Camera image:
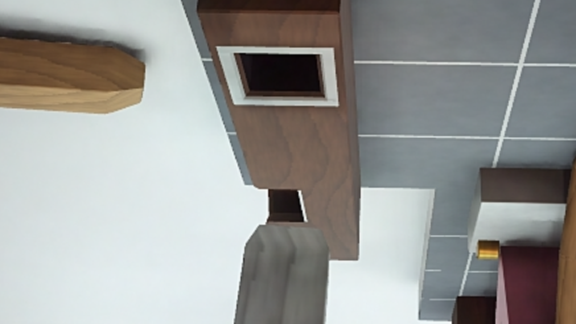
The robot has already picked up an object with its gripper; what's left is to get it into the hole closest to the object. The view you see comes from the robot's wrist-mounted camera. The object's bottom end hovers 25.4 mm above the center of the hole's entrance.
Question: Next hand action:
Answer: Tilt the object's back end 2° to the right and 11° away from the viewer, pivoting on its leading end. Roll it 3° anticlockwise, as seen from its back end. Shift the object 2.8 mm to the left and 4.7 mm away from the viewer. Then push it straight in.
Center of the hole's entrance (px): [280, 77]
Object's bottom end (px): [290, 245]
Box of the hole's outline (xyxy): [234, 54, 323, 99]
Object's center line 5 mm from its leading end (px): [286, 282]
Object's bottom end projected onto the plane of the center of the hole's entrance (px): [302, 63]
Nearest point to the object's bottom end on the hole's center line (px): [267, 255]
